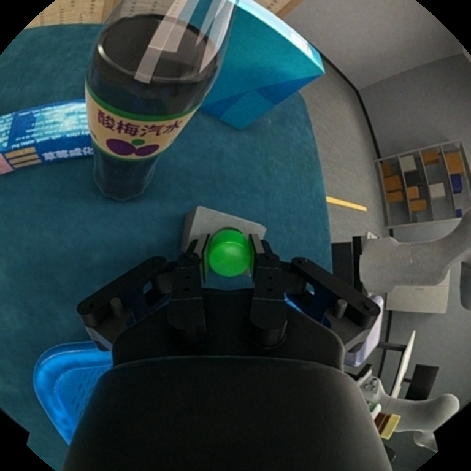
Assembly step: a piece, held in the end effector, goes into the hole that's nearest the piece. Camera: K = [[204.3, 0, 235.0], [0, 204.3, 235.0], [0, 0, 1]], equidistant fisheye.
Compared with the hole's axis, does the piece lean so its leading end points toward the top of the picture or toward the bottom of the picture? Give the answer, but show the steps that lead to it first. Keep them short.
Leading end at (229, 247)
10 mm back along its center line: (229, 253)
If it were straight, that would be at (230, 250)
The difference has a component of 3.4 px toward the bottom of the picture
At about 1.29 px/mm, that's 3.4 / 1.29 = 2.6 mm
Its back end leans asin(2.6 / 10) = 15° that way, so its leading end points toward the top of the picture
Answer: Up
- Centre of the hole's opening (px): (228, 244)
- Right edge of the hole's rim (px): (246, 244)
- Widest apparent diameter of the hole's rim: 36 px
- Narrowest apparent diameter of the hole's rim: 35 px
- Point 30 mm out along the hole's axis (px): (230, 253)
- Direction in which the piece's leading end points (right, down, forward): [-0.01, -0.43, 0.90]
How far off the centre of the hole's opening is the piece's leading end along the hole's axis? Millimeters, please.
Hard to tell from nearly end-on: roughly 12 to 31 mm. A look from the side would settle it.
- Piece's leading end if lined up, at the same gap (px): (229, 249)
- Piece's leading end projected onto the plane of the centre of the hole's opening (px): (228, 242)
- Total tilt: 16°
